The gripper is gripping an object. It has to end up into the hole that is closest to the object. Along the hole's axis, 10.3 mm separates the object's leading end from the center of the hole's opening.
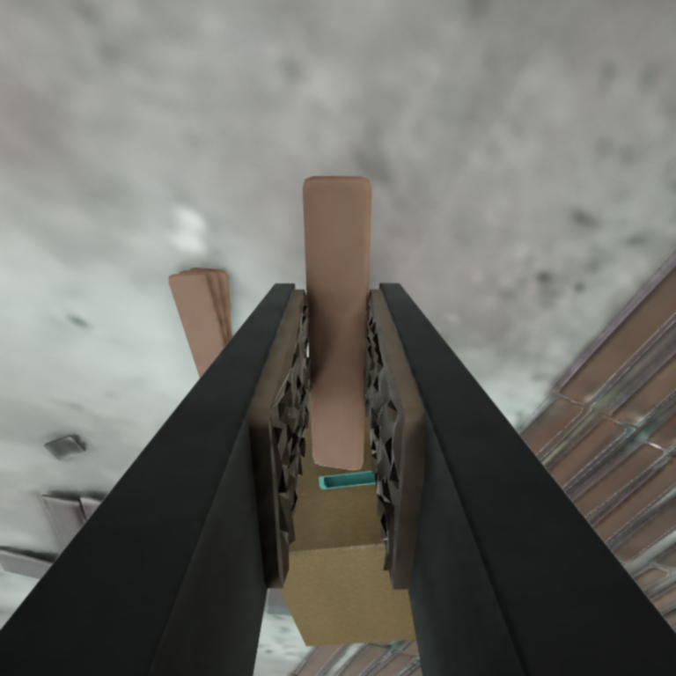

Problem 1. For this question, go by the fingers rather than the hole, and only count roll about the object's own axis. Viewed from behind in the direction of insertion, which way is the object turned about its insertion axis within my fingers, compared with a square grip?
Clockwise
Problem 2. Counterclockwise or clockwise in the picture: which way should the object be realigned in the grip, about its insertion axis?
counterclockwise
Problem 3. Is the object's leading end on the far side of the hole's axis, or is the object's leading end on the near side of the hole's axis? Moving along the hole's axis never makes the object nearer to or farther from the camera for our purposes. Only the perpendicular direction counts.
near side
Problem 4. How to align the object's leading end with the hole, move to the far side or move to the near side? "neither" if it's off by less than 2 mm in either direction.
far side
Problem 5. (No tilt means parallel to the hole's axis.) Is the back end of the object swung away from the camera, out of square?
Yes
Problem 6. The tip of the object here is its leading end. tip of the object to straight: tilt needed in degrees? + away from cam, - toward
+3°
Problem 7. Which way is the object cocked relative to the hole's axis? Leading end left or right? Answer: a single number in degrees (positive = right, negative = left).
-11
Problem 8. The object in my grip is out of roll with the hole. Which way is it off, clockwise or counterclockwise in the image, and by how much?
Clockwise, by 9°.
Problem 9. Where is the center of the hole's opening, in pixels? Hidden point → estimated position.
(350, 479)
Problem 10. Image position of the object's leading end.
(337, 468)
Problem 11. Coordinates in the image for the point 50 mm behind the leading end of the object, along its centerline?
(336, 264)
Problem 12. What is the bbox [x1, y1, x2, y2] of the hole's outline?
[323, 471, 377, 487]
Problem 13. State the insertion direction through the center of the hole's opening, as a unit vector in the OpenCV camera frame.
[0.18, 0.85, 0.49]
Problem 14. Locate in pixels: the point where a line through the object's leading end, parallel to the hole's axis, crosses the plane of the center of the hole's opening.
(344, 496)
